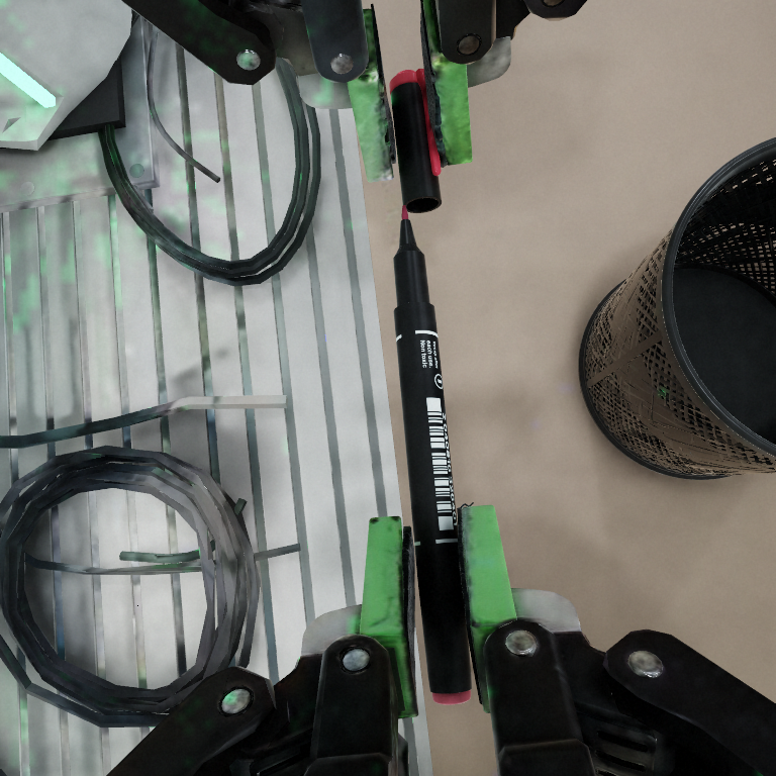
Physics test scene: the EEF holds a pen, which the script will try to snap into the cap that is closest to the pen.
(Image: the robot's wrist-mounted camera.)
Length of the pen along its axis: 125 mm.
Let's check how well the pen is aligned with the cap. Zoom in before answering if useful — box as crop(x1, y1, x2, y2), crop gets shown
crop(320, 170, 450, 300)
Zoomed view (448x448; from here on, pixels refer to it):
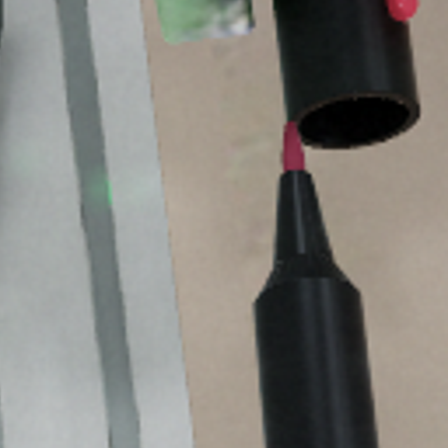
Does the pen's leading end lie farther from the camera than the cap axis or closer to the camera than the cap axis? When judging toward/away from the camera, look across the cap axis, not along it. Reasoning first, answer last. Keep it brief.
Leading end at (289, 122), cap at (353, 121)
Gap along the axis ≈ 0.3 mm
Pushed straight in, it lands at (289, 117)
Its miss has a component of 12.8 px closer to the camera
Scale that way ≈ 5.2 px/mm
Offset = 12.8 / 5.2 = 2.5 mm
So: Closer
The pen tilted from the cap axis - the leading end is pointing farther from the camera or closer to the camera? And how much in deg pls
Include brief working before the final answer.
If it were straight, the pen would be seen about 66° from end-on
It's seen about 59° from end-on
Its tail end leans 66 - 59 = 7° closer to the camera, so its leading end points farther from the camera
So: 7 degrees farther
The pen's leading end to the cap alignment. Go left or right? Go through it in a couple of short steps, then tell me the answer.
Leading end at (289, 122), cap at (353, 121)
Gap along the axis ≈ 0.3 mm
Pushed straight in, it lands at (289, 117)
Its miss has a component of 63.8 px left
Scale that way ≈ 12.61 px/mm
Offset = 63.8 / 12.61 = 5.1 mm
So: Right
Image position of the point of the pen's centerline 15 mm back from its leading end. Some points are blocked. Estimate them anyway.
(306, 292)
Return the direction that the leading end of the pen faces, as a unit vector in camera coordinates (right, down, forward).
[-0.08, -0.96, 0.27]
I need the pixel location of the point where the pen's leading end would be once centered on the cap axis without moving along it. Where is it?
(354, 125)
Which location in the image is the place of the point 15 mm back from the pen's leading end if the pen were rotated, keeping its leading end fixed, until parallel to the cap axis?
(311, 301)
